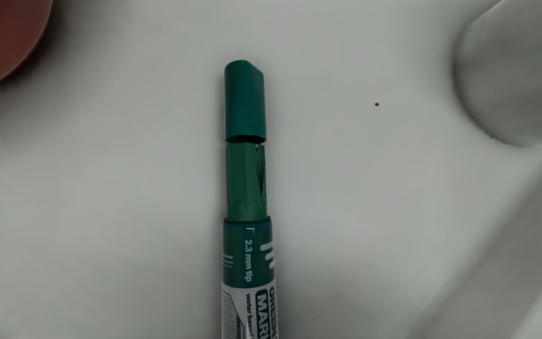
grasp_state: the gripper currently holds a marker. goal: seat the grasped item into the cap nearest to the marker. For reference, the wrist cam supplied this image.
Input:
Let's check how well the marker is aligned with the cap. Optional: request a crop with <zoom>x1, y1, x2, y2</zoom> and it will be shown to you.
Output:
<zoom>160, 50, 380, 270</zoom>
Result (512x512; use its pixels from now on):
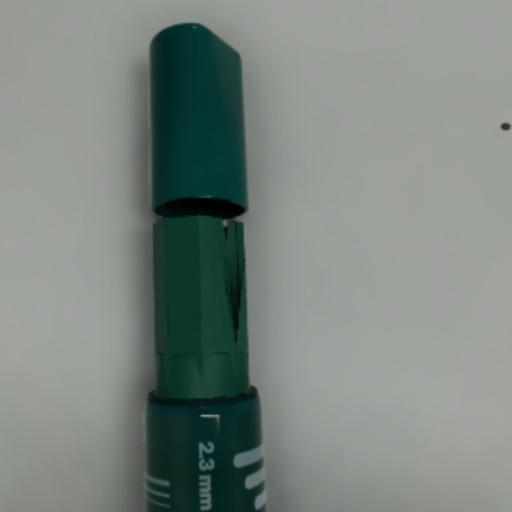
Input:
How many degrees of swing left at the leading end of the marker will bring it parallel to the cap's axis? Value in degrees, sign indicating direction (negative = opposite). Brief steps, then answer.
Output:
Leading end at (198, 223)
30 mm back along its center line: (203, 399)
If it were straight, that would be at (202, 400)
The difference has a component of 1.2 px right
At about 6.0 px/mm, that's 1.2 / 6.0 = 0.2 mm
Its rear end leans asin(0.2 / 30) = 0° that way
So: 0
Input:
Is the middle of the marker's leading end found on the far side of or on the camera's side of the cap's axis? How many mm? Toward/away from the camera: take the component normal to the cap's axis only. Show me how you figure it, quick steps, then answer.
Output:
Leading end at (198, 223), cap at (199, 210)
Gap along the axis ≈ 3.4 mm
Pushed straight in, it lands at (198, 203)
Its miss has a component of 6.6 px towards the camera
Scale that way ≈ 1.38 px/mm
Offset = 6.6 / 1.38 = 4.8 mm
So: camera's side, 4.8 mm
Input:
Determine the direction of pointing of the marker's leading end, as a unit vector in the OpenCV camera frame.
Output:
[-0.03, -1.00, 0.06]
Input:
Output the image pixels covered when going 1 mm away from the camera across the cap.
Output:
1.3
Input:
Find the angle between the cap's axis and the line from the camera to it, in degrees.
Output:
76 degrees
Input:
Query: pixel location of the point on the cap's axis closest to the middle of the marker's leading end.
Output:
(199, 229)
